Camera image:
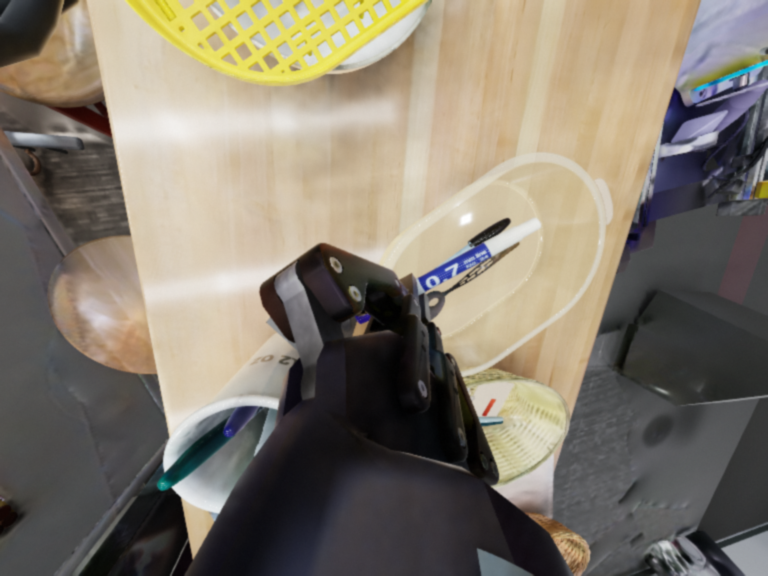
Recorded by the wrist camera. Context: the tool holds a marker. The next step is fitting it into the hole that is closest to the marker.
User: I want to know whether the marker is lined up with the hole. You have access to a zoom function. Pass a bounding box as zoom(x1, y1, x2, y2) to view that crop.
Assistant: zoom(310, 280, 410, 380)
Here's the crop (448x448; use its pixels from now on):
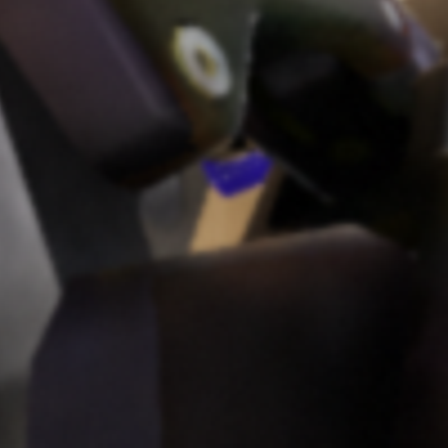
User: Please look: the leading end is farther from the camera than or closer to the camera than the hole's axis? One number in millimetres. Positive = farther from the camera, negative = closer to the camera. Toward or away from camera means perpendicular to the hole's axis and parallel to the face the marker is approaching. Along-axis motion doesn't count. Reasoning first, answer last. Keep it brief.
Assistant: Leading end at [218, 172], hole at [153, 180]
Gap along the axis ≈ 14.3 mm
Pushed straight in, it lands at [156, 203]
Its miss has a component of 6.8 px closer to the camera
Scale that way ≈ 3.14 px/mm
Offset = 6.8 / 3.14 = 2.2 mm
=> -2.2
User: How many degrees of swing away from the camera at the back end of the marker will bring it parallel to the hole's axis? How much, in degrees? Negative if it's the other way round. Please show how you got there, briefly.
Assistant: Leading end at [218, 172]
10 mm back along its center line: [265, 147]
If it were straight, that would be at [264, 150]
The difference has a component of 1.9 px farther from the camera
At about 2.69 px/mm, that's 1.9 / 2.69 = 0.7 mm
Its back end leans asin(0.7 / 10) = 4° that way, so its leading end points closer to the camera
=> -4
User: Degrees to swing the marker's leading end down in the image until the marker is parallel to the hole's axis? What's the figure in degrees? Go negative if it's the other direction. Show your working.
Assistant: Leading end at [218, 172]
10 mm back along its center line: [265, 147]
If it were straight, that would be at [264, 150]
The difference has a component of 2.1 px up in the image
At about 5.83 px/mm, that's 2.1 / 5.83 = 0.4 mm
Its back end leans asin(0.4 / 10) = 2° that way, so its leading end points down in the image
=> -2
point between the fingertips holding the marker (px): [438, 50]
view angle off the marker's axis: 64°
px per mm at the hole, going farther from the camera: 3.1
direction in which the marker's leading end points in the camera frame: [-0.83, 0.47, 0.29]
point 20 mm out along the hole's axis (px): [240, 137]
